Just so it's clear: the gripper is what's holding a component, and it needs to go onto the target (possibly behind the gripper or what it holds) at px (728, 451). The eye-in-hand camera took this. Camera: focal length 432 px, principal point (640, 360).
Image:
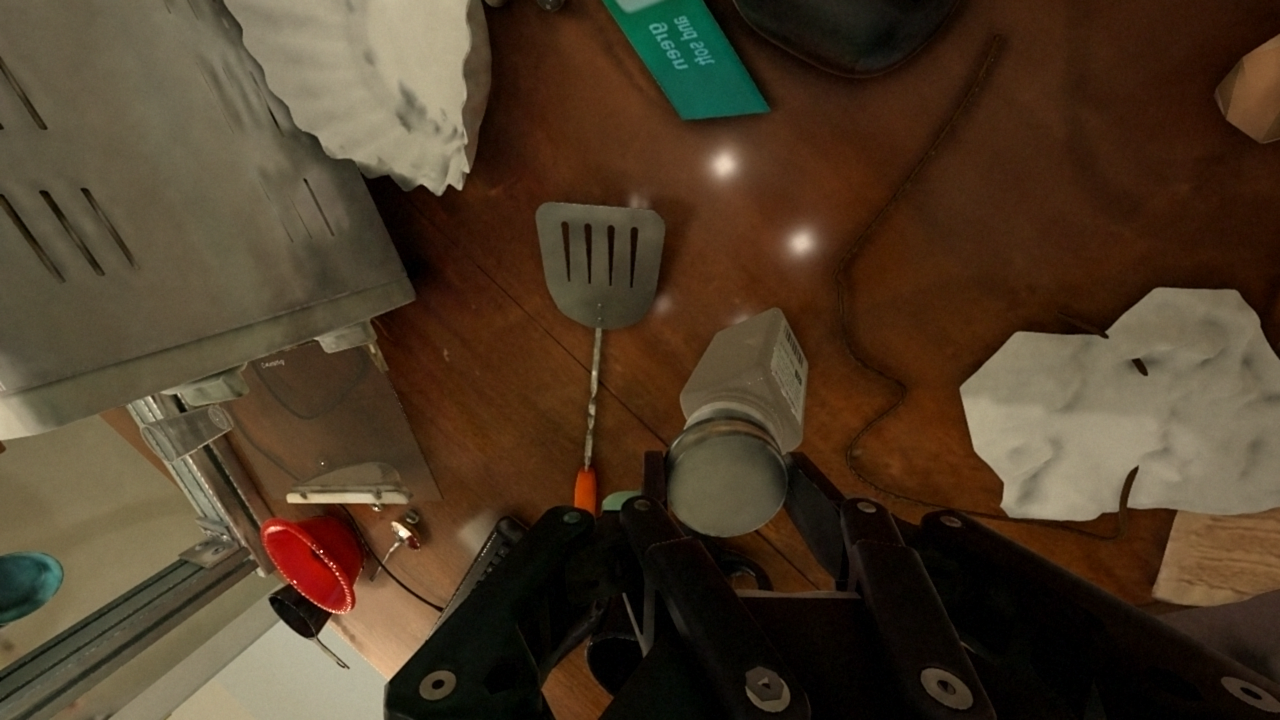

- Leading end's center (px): (722, 469)
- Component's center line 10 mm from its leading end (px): (727, 485)
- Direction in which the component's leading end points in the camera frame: [0.01, -0.32, 0.95]
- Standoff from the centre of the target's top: 11.6 mm
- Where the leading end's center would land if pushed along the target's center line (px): (727, 451)
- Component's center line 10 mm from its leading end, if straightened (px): (716, 487)

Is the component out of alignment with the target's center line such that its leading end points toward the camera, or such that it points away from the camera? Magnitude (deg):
10 degrees away

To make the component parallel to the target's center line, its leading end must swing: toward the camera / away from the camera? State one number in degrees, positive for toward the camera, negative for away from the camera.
10

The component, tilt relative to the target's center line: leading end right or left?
Left

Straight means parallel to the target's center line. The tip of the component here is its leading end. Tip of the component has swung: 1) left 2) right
1
